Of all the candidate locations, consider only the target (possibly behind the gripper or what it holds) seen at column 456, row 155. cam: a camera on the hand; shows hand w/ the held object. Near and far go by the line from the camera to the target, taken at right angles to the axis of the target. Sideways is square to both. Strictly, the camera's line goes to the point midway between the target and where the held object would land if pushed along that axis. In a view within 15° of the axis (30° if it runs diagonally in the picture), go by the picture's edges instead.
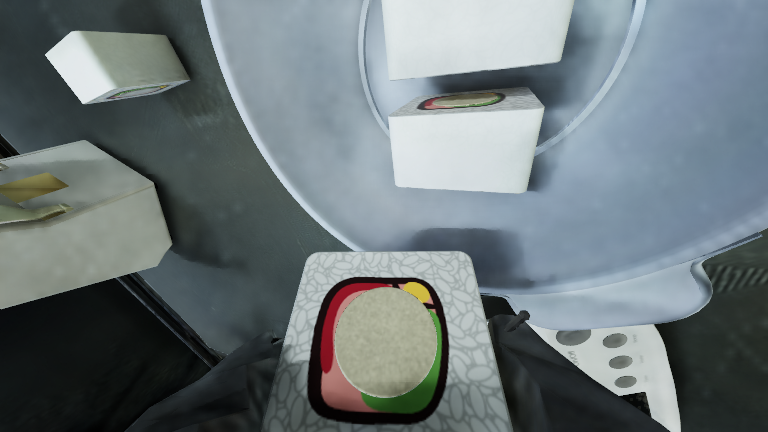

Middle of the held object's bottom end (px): (387, 203)
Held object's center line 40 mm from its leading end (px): (382, 370)
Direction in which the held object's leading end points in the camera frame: [0.03, -0.74, 0.67]
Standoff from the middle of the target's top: 10.6 mm
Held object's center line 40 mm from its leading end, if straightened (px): (299, 333)
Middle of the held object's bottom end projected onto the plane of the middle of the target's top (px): (399, 186)
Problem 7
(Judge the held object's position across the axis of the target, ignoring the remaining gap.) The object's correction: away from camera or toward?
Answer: Toward the camera.
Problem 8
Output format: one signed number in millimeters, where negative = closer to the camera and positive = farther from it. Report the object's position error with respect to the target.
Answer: 17.1
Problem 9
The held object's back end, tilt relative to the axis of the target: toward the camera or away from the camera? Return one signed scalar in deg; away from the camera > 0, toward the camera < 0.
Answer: 5.6
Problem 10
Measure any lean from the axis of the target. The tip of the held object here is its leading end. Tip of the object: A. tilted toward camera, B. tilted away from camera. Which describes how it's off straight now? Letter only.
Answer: A
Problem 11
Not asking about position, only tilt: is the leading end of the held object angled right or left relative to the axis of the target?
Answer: Left
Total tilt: 22.4°
